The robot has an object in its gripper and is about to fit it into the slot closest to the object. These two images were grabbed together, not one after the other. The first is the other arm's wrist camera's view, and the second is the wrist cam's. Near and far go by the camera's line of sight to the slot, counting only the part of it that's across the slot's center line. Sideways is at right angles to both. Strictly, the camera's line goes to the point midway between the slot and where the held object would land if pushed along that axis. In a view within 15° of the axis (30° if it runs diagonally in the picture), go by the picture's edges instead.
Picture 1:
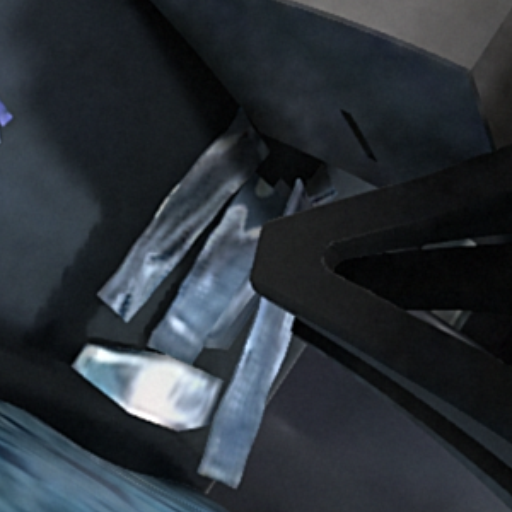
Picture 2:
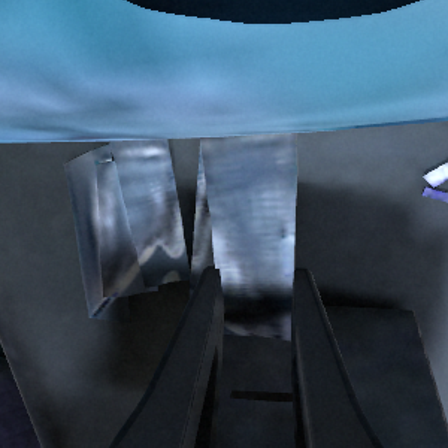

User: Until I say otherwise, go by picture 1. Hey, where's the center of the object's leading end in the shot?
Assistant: (312, 200)

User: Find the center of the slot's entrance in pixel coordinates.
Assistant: (359, 136)

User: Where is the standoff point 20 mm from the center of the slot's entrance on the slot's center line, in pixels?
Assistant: (310, 208)

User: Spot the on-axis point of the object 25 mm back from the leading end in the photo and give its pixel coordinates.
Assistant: (279, 307)

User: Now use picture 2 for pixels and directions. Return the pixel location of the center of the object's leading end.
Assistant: (257, 337)

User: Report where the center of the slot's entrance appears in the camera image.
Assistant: (265, 396)

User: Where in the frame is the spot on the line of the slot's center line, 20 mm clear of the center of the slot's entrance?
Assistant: (264, 335)

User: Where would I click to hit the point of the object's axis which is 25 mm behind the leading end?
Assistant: (254, 274)

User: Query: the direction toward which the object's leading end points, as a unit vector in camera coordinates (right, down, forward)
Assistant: [0.06, 0.75, 0.66]

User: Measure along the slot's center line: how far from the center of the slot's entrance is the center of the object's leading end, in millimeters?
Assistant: 17.7 mm

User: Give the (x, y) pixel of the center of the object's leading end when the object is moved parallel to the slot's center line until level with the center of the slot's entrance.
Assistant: (259, 390)

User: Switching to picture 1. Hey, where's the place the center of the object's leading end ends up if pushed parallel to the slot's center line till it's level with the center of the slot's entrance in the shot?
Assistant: (355, 137)

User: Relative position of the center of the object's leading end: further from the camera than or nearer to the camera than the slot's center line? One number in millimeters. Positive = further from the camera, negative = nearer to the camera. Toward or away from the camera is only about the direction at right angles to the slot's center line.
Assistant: 2.3

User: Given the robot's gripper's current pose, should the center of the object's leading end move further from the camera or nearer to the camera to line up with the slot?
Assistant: Nearer

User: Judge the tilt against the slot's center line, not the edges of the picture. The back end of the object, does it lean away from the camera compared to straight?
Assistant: No

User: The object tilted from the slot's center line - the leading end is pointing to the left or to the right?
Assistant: Left

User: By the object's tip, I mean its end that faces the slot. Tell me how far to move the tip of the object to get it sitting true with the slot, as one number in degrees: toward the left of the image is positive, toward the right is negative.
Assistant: -13.6°

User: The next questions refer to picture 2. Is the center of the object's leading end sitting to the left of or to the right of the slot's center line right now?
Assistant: Left

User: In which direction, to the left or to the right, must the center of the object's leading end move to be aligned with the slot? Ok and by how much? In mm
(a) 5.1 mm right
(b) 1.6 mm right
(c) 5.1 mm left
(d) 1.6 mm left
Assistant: b
